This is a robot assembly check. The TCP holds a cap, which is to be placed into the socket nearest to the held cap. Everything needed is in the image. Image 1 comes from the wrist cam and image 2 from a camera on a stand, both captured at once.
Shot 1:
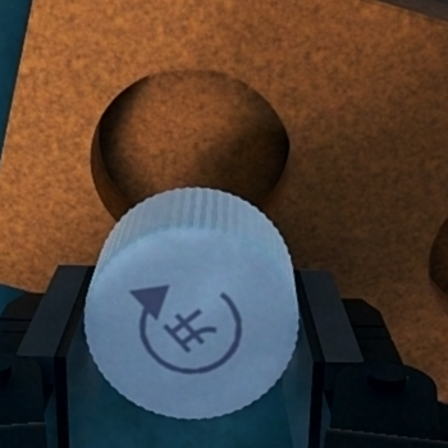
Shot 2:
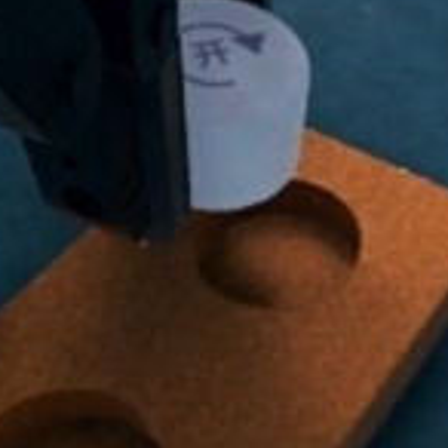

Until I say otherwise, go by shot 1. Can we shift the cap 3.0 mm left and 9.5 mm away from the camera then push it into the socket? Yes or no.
No. That move goes the wrong way. Tilt the cap's back end 9° away from the camera, pivoting on its leading end. Move the cap 3.0 mm left and 9.5 mm towards the camera. Then push it straight in.
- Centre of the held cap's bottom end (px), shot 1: (195, 280)
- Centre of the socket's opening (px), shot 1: (190, 165)
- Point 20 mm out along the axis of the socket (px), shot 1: (184, 215)
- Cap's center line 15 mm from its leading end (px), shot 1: (191, 318)
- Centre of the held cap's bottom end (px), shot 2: (212, 143)
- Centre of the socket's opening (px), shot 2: (275, 238)
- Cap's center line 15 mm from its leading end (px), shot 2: (212, 73)
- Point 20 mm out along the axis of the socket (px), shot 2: (268, 164)
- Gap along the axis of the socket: 24.0 mm
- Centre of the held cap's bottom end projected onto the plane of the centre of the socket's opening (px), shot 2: (228, 235)
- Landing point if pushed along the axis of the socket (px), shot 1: (201, 214)

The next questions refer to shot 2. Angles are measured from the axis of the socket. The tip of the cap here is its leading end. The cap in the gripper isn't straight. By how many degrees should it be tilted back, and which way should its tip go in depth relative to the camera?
4°, tip toward the camera
